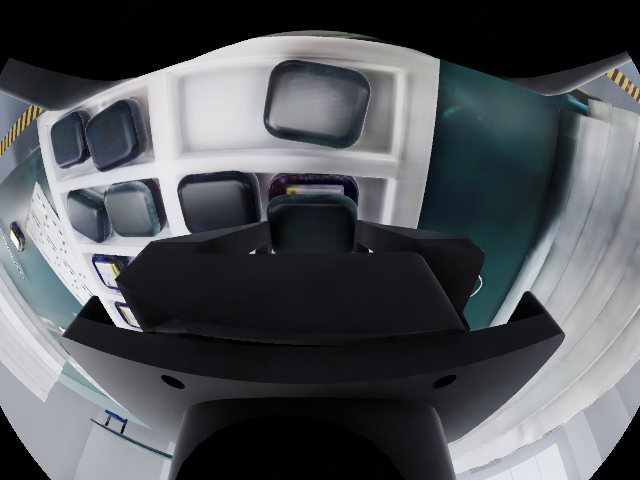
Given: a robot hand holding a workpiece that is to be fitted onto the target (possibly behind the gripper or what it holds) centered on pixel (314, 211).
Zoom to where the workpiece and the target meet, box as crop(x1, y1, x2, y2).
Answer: crop(270, 140, 430, 300)
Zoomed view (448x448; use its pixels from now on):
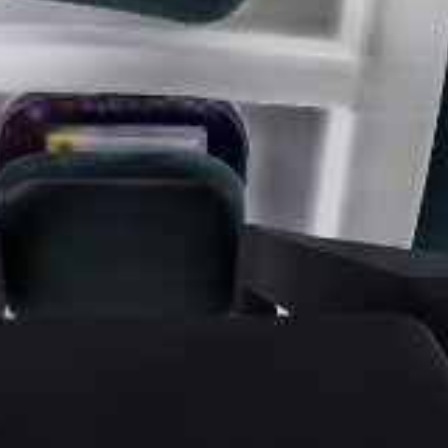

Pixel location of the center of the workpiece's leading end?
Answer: [118, 248]

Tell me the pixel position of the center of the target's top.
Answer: [124, 200]

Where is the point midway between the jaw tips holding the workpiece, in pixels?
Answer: [117, 256]

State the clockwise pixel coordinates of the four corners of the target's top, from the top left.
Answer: [41, 130], [208, 133], [200, 266], [48, 263]

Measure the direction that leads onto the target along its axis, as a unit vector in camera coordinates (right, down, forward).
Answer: [0.02, -0.51, 0.86]

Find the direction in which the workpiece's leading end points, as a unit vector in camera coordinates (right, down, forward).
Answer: [0.04, -0.52, 0.85]

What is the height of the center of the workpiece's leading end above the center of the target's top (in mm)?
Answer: 2.8

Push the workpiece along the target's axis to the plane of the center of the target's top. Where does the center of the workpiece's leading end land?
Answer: [118, 241]

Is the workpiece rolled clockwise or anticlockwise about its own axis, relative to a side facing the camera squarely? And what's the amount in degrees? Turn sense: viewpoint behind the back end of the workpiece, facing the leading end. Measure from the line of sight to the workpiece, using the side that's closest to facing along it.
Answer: 9° anticlockwise

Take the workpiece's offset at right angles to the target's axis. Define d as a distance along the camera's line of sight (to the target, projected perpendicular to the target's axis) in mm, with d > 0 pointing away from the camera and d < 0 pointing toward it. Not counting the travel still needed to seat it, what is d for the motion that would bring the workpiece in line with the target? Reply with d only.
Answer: -8.5

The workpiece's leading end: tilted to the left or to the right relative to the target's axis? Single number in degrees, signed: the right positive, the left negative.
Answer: 1

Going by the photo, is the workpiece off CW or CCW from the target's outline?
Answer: It's off 2° CCW.

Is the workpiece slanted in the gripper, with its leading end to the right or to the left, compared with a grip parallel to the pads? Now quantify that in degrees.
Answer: Can't tell exactly from this view: probably between 20° left and 9° right. I'd look again from closer, or from another side.

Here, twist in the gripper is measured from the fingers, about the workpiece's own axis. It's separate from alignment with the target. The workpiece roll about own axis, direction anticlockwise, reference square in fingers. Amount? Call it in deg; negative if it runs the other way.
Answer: 1

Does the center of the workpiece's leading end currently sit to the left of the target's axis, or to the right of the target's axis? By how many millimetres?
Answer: 0.4 mm left
